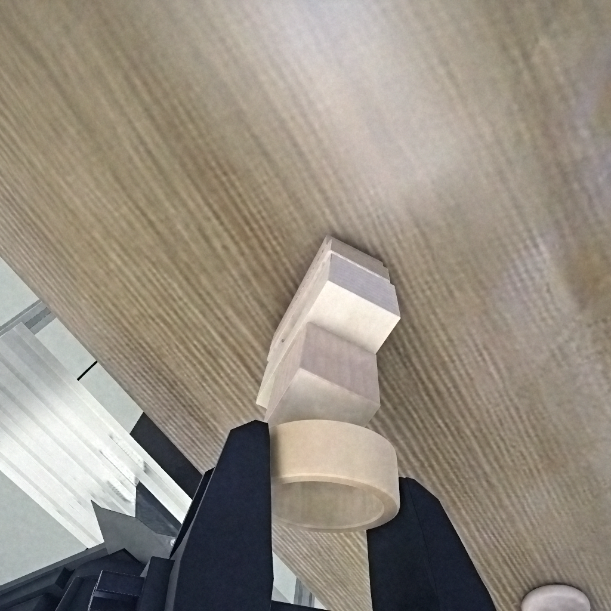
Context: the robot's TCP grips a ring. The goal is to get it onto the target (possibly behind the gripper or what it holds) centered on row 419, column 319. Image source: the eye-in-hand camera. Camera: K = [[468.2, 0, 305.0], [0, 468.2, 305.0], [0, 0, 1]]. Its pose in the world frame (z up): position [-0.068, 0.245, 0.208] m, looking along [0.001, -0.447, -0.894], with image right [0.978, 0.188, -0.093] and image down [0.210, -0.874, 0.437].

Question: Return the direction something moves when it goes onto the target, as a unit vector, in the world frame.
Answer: [0.00, 0.00, -1.00]
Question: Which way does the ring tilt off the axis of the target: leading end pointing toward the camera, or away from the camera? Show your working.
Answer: If it were straight, the ring would be seen about 44° from end-on
It's seen about 64° from end-on
Its tail end leans 64 - 44 = 20° away from the camera, so its leading end points toward the camera
=> toward
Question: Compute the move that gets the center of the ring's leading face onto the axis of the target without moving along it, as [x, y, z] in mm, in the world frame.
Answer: [-2.1, -0.2, 0.0]
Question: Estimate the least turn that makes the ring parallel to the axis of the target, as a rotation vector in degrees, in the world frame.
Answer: [-20, -5, 0]
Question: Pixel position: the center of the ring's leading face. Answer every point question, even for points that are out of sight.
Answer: (323, 455)
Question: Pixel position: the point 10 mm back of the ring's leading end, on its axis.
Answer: (321, 490)
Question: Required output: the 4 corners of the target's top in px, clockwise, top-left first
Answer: (299, 366), (382, 406), (337, 466), (259, 431)
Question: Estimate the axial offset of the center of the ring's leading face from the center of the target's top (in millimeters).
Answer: 15.7
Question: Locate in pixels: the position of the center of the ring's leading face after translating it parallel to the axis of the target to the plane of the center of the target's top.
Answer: (326, 420)
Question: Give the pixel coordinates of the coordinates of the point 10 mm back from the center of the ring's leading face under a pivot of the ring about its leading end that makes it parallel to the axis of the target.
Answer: (321, 482)
